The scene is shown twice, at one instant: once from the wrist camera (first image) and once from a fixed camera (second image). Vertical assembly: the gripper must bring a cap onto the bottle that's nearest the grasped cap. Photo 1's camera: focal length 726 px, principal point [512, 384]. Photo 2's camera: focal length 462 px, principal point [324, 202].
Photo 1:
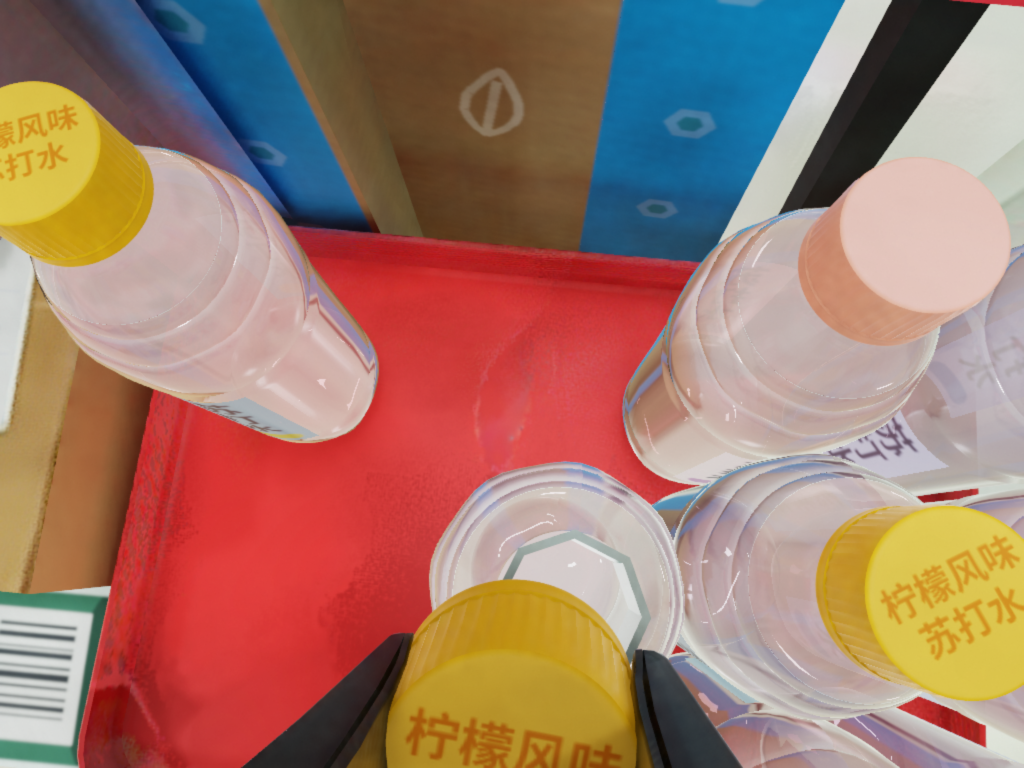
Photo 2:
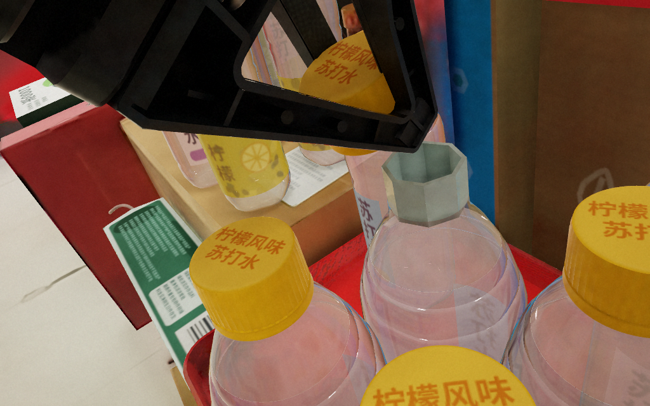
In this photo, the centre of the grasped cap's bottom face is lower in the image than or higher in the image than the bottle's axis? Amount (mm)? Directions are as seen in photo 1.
8.7 mm lower

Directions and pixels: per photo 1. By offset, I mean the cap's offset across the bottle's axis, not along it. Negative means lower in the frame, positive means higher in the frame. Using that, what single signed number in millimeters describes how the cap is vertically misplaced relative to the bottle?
-8.7 mm

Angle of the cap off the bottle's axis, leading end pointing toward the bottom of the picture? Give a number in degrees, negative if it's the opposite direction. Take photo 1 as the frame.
-18

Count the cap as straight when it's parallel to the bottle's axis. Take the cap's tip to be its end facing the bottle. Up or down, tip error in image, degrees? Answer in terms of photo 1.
Up 18°

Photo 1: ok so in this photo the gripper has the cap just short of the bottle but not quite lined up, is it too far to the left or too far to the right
too far to the left

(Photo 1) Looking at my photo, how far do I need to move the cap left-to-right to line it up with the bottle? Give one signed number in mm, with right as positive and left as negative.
+8.6 mm

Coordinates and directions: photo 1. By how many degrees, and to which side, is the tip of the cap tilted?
2° to the right
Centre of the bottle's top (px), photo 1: [570, 611]
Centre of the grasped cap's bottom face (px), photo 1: [516, 691]
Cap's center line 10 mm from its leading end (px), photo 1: [511, 734]
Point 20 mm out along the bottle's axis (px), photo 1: [579, 624]
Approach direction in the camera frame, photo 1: [0.02, 0.21, 0.98]
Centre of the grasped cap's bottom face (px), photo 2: [374, 115]
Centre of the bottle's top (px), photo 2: [423, 162]
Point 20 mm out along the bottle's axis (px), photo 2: [415, 103]
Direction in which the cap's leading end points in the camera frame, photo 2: [0.47, 0.60, 0.65]
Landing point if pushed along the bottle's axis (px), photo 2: [383, 168]
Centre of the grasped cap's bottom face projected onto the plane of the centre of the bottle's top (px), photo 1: [517, 668]
